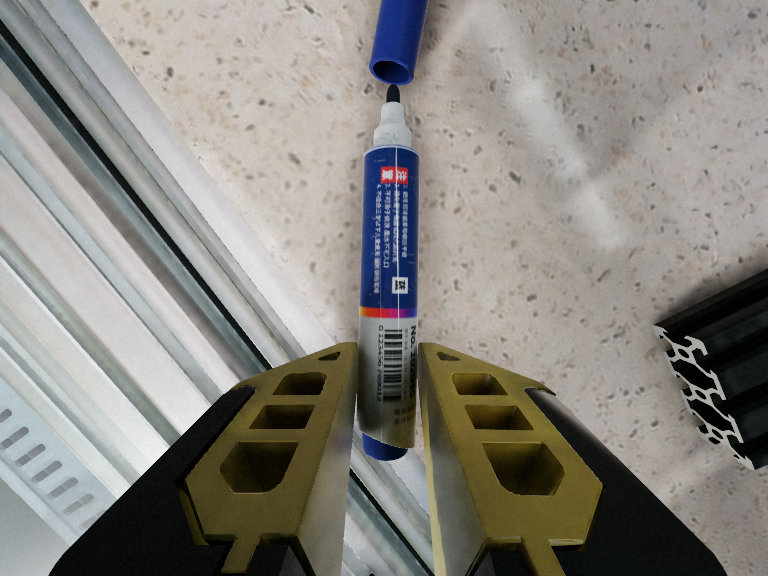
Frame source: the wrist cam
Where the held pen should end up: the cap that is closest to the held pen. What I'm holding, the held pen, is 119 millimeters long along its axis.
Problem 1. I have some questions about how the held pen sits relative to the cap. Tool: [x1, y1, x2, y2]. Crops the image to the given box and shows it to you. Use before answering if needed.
[270, 0, 470, 200]
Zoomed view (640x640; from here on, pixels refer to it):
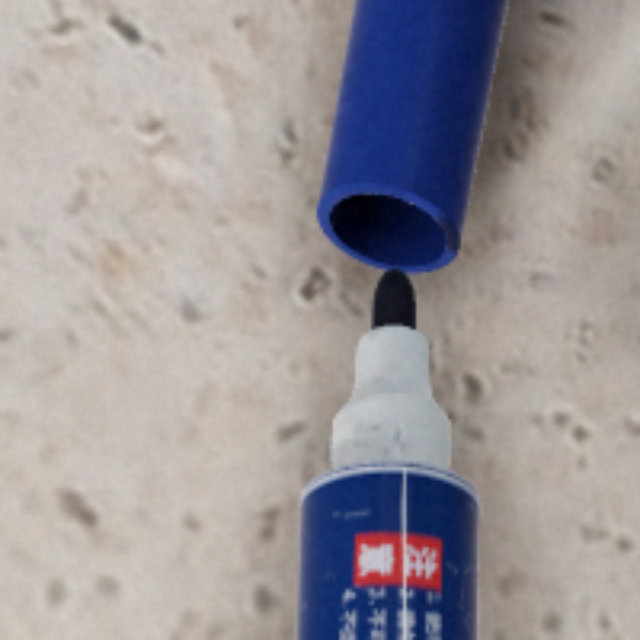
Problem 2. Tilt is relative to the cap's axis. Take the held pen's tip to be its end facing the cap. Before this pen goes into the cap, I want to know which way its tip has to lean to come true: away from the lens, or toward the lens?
Toward the lens
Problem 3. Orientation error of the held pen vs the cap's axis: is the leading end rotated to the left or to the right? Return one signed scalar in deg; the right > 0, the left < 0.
-9.4
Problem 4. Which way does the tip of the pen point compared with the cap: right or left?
Left
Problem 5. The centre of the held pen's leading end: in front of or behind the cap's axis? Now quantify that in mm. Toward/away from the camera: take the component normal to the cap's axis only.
4 mm in front
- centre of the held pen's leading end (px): [394, 271]
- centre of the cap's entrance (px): [388, 233]
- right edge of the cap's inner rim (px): [445, 248]
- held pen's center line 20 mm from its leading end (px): [390, 467]
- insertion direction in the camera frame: [0.20, -0.97, -0.16]
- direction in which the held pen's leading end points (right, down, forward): [0.02, -1.00, 0.00]
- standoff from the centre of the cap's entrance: 5 mm
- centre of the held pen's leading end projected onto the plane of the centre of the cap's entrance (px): [405, 214]
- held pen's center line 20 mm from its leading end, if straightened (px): [356, 475]
